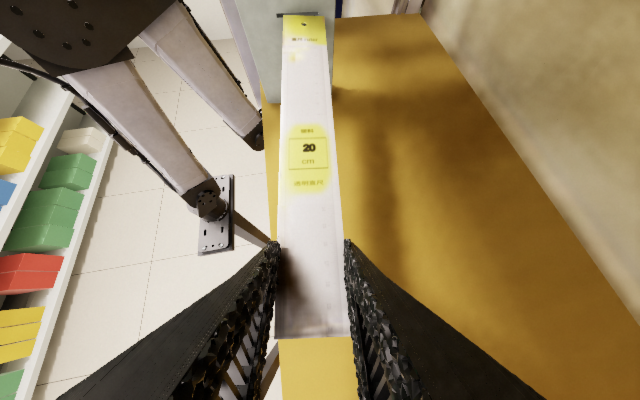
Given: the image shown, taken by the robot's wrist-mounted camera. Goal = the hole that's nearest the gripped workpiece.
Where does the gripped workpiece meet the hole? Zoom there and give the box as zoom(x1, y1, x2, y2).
zoom(210, 0, 370, 160)
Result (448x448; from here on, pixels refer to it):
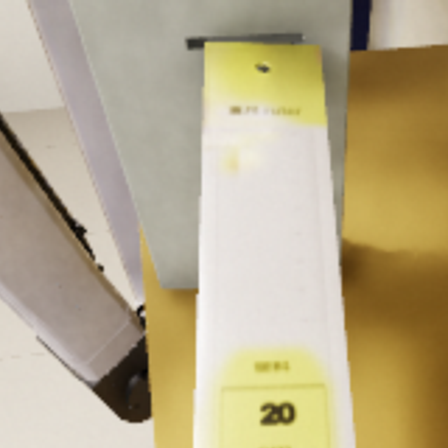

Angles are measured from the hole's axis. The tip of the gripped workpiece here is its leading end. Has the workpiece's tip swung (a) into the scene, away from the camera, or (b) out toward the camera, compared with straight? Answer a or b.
b

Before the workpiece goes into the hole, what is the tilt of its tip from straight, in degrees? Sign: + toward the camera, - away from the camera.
+4°

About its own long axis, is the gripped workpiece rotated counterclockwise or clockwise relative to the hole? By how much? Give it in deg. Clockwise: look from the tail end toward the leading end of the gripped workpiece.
clockwise, 3 degrees

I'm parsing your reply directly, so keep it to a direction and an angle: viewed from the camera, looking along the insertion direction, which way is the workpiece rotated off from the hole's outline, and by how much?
clockwise 3°
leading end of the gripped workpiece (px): (262, 45)
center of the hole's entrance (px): (244, 40)
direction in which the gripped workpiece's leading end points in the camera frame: [-0.05, -0.94, 0.33]
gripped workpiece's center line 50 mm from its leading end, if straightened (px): (265, 137)
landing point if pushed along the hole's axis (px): (262, 41)
